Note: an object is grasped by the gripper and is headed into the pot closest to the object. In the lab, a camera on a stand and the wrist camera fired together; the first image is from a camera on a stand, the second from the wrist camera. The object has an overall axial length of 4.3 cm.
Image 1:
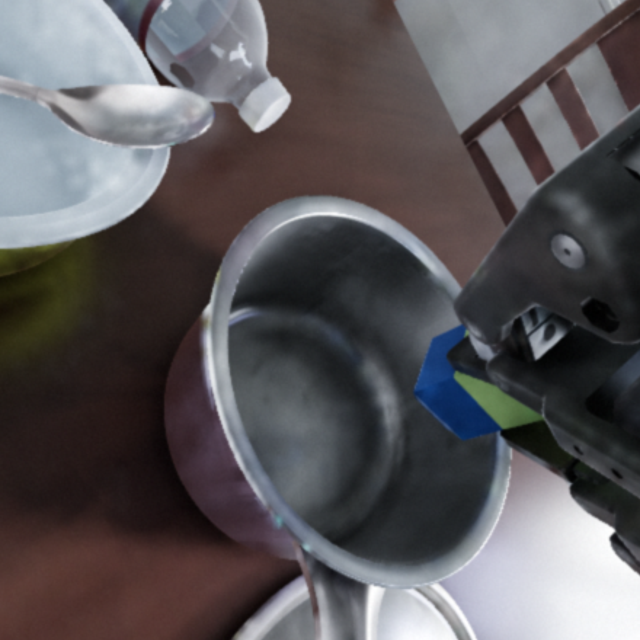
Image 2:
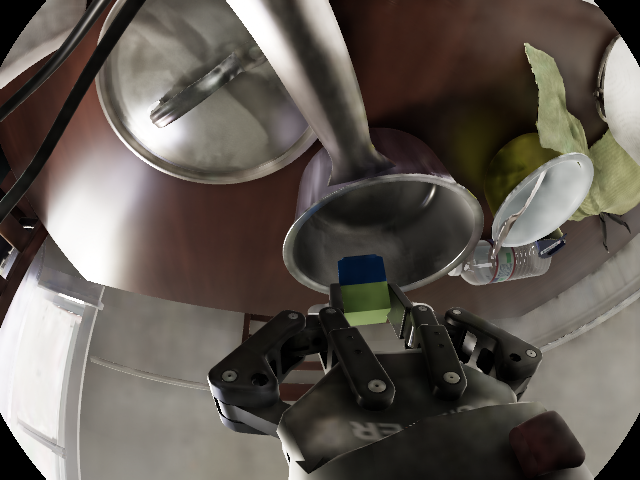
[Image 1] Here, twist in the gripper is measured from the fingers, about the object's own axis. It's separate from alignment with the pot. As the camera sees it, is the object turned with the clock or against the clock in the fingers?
against

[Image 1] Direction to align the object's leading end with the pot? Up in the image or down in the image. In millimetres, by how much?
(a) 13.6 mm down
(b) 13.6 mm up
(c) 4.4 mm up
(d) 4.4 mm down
b

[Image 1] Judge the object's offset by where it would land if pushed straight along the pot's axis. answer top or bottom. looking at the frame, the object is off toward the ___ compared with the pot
bottom

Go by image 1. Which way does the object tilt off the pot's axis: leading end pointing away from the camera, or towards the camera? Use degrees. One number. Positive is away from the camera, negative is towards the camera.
-1

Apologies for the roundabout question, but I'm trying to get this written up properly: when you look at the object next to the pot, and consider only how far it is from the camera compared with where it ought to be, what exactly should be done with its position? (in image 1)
Move it closer to the camera

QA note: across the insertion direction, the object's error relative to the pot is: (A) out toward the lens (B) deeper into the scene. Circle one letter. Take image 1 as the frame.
B
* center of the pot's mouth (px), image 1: [397, 372]
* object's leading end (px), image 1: [438, 391]
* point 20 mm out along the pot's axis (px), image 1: [435, 355]
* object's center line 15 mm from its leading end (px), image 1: [467, 380]
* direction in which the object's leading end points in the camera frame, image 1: [-0.69, 0.32, 0.65]
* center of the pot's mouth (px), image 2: [387, 253]
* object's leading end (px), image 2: [359, 264]
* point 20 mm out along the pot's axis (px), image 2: [392, 277]
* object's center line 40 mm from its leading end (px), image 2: [365, 314]
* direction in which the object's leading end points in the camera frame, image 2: [-0.03, -0.81, 0.58]
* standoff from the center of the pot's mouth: 2.3 mm
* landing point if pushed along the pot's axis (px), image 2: [359, 261]
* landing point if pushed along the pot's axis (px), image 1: [434, 393]

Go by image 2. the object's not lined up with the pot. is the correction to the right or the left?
to the right

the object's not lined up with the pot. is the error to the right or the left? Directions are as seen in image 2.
to the left

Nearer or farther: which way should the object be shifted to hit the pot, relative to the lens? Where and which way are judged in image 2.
Nearer

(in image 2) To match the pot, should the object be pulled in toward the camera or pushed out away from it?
Pulled in
